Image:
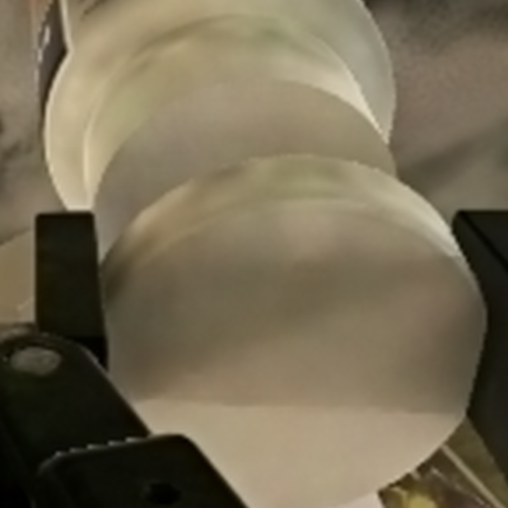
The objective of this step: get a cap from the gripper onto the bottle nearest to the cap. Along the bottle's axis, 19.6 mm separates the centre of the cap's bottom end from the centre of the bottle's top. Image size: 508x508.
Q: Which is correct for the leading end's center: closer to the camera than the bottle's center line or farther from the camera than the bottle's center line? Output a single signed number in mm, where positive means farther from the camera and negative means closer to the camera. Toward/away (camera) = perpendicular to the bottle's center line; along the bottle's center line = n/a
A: 3.0

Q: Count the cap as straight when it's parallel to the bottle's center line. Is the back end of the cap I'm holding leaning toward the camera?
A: Yes.
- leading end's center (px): [272, 322]
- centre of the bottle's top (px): [244, 217]
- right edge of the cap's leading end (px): [464, 269]
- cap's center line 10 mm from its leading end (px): [286, 371]
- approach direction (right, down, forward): [-0.01, -0.60, 0.80]
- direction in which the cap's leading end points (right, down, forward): [-0.01, -0.58, 0.82]
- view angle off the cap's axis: 37 degrees
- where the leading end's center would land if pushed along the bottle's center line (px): [247, 236]
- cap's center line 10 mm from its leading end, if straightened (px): [286, 373]
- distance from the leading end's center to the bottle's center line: 3.0 mm
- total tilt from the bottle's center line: 2 degrees
